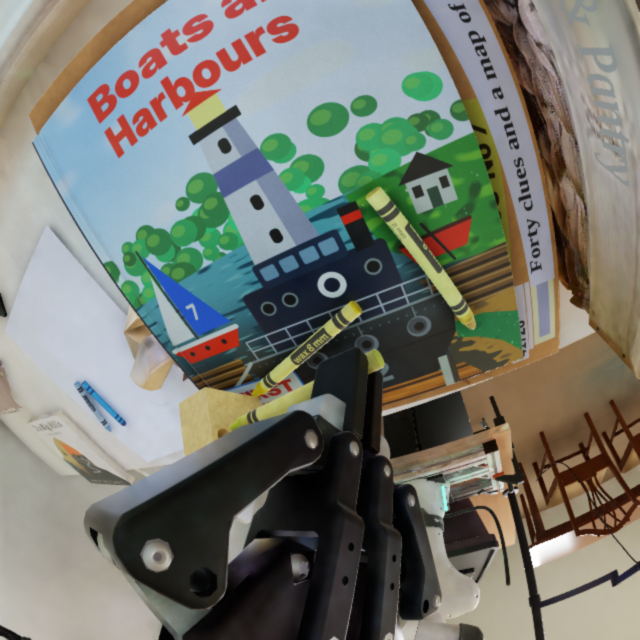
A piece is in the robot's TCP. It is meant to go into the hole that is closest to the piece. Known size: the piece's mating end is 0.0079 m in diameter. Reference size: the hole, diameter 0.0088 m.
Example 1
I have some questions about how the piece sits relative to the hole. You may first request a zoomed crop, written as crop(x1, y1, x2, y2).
crop(200, 380, 300, 480)
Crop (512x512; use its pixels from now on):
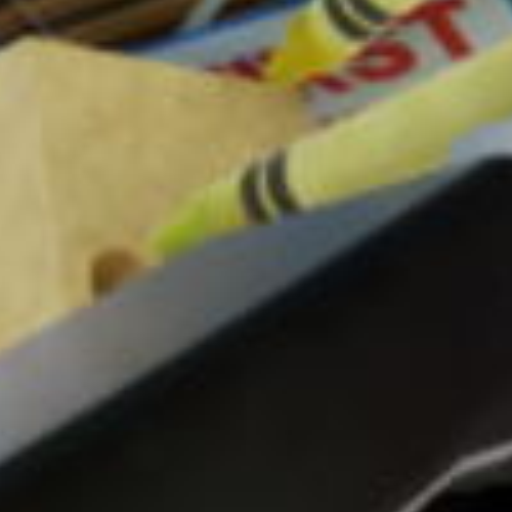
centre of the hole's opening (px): [122, 286]
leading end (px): [162, 248]
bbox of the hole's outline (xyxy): [89, 247, 153, 325]
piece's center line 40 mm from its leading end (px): [434, 125]
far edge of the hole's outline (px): [148, 274]
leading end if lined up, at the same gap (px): [162, 268]
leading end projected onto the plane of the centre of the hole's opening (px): [122, 266]
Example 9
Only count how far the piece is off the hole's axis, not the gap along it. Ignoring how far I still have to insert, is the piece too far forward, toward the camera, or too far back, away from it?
It's too far back.
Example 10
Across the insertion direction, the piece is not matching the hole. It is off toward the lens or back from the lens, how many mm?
Back from the lens, 1.3 mm.
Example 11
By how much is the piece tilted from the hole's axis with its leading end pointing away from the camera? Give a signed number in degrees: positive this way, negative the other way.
1
